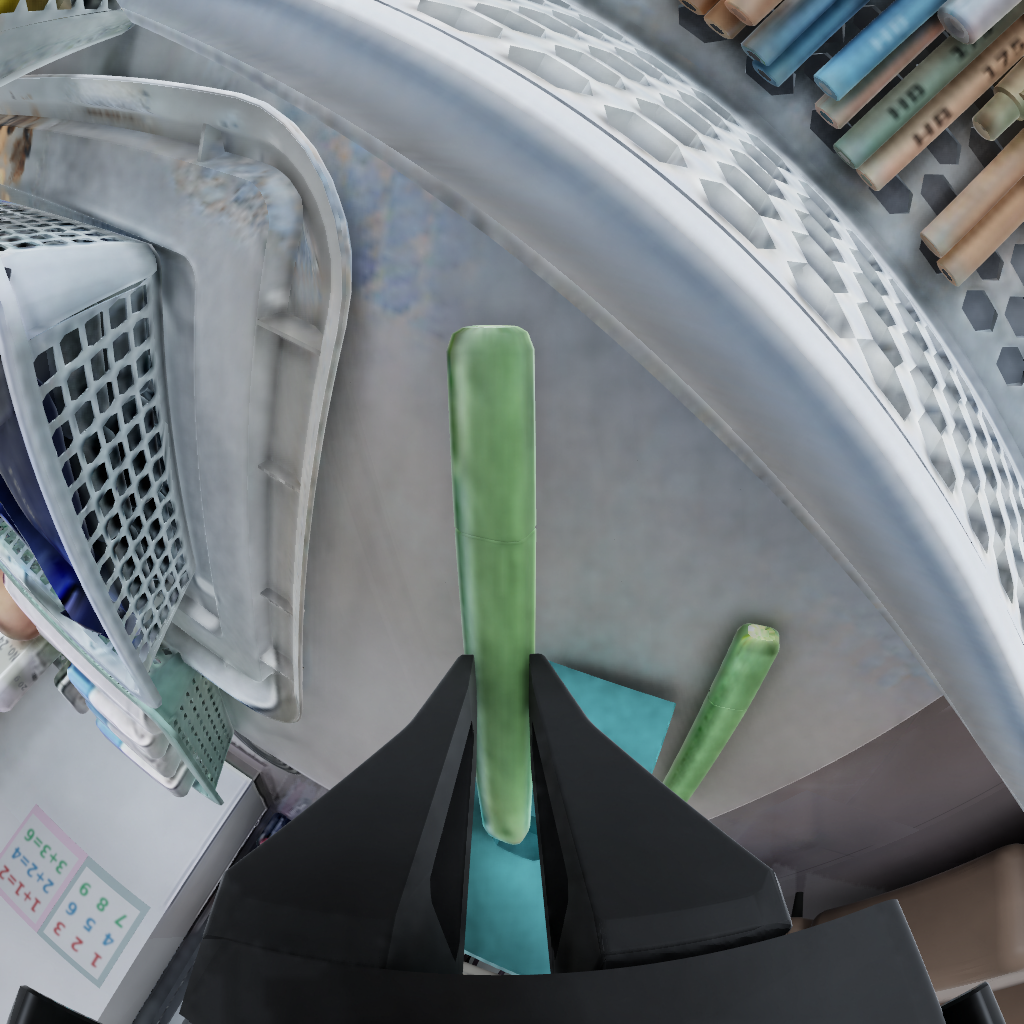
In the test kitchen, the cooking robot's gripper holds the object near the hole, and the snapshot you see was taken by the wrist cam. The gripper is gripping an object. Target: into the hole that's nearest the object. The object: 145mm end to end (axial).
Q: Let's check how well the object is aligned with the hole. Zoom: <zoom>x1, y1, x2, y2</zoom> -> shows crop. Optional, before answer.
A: <zoom>430, 710, 610, 890</zoom>
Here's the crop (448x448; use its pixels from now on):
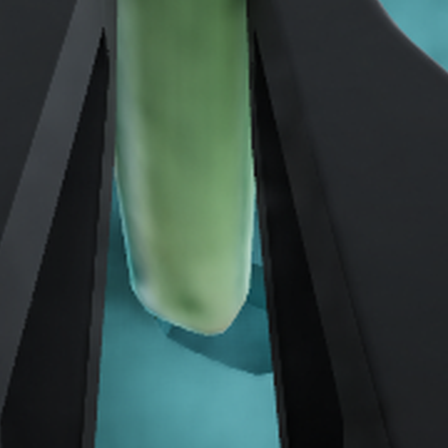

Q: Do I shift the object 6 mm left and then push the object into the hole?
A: No. That move goes the wrong way. Tilt the object's rear end 12° towards the camera, pivoting on its leading end. Shift the object 6 mm right. Then guide it straight in.
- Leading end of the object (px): (191, 304)
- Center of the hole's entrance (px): (234, 311)
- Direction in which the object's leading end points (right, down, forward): [0.01, 0.91, 0.41]
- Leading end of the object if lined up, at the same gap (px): (234, 303)
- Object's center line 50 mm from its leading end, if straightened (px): (179, 144)
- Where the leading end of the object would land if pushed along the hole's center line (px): (191, 311)
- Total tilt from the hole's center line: 12°
